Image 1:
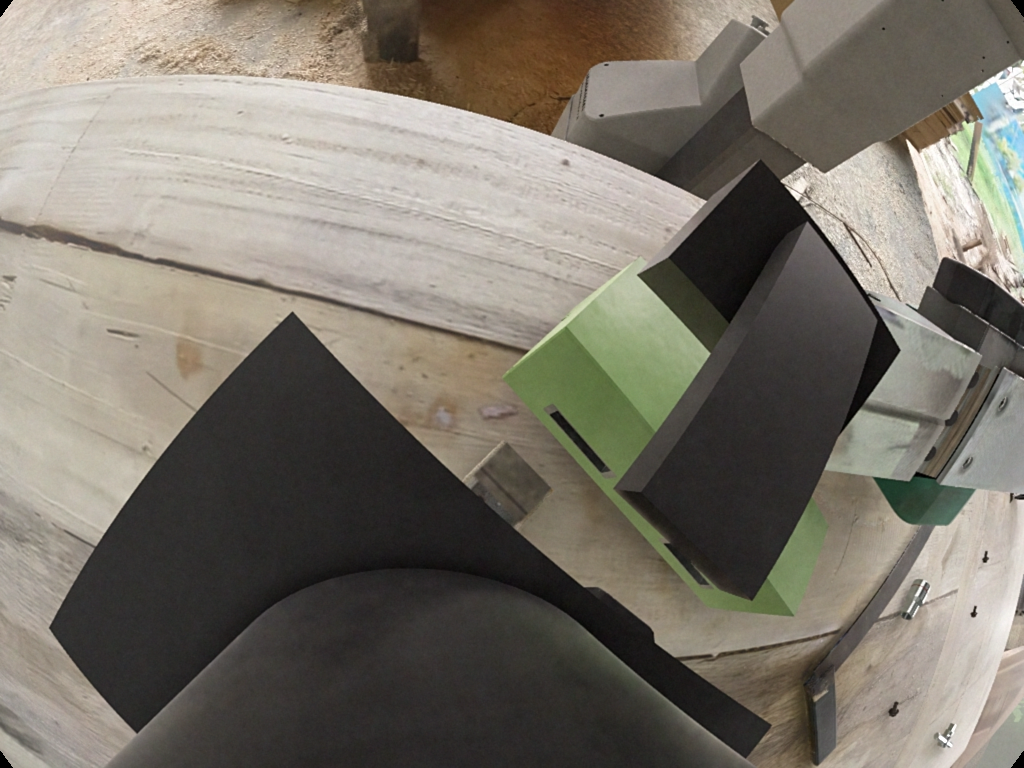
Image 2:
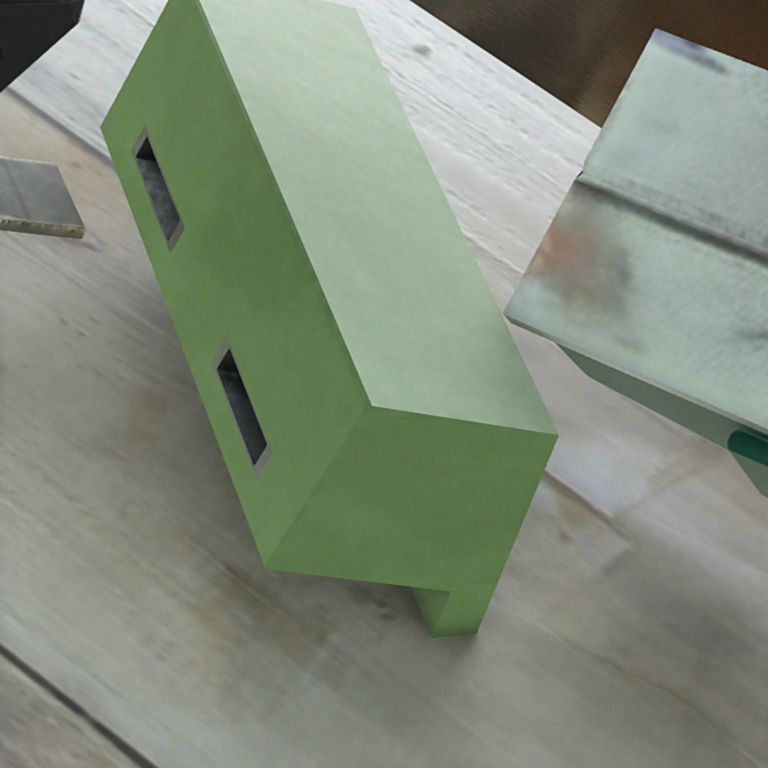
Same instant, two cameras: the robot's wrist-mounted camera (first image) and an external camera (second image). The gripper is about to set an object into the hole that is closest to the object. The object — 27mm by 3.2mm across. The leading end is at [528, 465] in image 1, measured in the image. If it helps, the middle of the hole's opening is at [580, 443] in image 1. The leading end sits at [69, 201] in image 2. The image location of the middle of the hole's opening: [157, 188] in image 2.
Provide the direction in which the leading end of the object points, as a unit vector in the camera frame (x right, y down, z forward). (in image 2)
[0.87, 0.08, 0.48]
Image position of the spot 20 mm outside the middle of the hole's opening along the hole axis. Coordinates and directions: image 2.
[81, 173]
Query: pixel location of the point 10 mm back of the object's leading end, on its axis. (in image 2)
[29, 196]
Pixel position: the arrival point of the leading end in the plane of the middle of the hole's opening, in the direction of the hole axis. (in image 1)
[553, 437]
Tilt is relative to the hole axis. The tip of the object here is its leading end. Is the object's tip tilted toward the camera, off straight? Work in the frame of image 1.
Yes.
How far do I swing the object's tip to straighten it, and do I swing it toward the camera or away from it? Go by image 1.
4°, away from the camera
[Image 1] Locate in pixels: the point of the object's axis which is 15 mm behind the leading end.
[501, 493]
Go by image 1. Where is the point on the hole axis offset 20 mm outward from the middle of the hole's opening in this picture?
[547, 481]
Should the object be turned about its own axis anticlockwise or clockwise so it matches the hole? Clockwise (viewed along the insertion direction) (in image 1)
clockwise
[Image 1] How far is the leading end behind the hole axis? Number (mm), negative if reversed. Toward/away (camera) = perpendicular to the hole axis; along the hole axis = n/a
10.7
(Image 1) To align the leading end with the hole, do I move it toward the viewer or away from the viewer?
toward
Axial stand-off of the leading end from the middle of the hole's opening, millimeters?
15.9 mm
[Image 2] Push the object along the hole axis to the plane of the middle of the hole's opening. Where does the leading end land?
[128, 212]
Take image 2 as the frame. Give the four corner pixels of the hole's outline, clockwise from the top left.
[147, 135], [180, 220], [168, 242], [135, 157]
